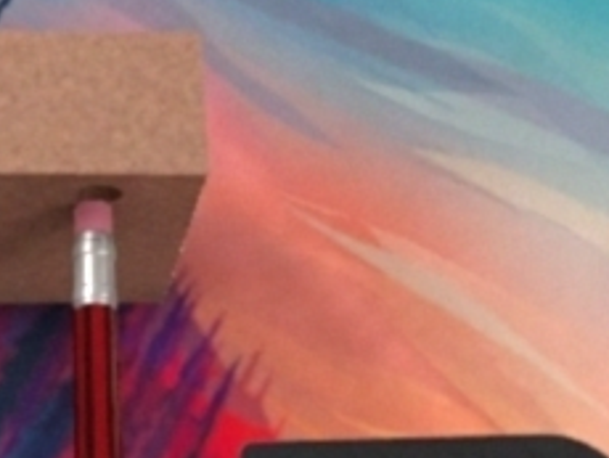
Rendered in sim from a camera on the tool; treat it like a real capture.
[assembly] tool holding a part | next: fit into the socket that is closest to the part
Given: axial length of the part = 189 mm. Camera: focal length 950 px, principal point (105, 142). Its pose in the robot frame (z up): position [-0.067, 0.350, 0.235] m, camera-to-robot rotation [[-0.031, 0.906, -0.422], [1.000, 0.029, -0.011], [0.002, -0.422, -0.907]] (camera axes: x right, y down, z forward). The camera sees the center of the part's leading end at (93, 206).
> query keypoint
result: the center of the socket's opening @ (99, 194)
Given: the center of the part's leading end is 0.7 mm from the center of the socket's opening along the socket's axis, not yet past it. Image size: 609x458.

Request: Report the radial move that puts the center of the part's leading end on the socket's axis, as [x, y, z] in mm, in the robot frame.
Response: [-0.1, 1.4, 4.8]
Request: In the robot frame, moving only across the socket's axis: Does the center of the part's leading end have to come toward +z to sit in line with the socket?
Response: yes
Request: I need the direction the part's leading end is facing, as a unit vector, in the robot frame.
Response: [-0.99, -0.06, -0.12]
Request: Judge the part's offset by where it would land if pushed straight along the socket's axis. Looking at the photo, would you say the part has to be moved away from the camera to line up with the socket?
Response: No
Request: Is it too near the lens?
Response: No
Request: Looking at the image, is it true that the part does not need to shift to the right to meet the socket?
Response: No
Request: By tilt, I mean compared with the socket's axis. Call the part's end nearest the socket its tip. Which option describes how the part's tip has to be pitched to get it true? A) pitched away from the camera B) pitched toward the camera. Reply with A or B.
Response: B
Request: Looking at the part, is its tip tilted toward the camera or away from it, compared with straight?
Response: away
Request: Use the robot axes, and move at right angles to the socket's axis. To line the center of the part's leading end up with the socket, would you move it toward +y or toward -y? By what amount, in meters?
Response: 0.0014 m +y
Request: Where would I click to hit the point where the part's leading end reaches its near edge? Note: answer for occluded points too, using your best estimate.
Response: (92, 197)
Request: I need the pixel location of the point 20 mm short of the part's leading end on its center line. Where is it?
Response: (95, 300)
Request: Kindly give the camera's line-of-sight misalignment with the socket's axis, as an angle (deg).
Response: 68
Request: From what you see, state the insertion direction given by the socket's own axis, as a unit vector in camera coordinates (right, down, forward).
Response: [-0.01, -0.91, 0.42]
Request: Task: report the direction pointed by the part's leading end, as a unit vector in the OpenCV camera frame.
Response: [-0.03, -0.85, 0.53]
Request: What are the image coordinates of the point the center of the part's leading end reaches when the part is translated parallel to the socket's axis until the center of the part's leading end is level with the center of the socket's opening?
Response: (92, 203)
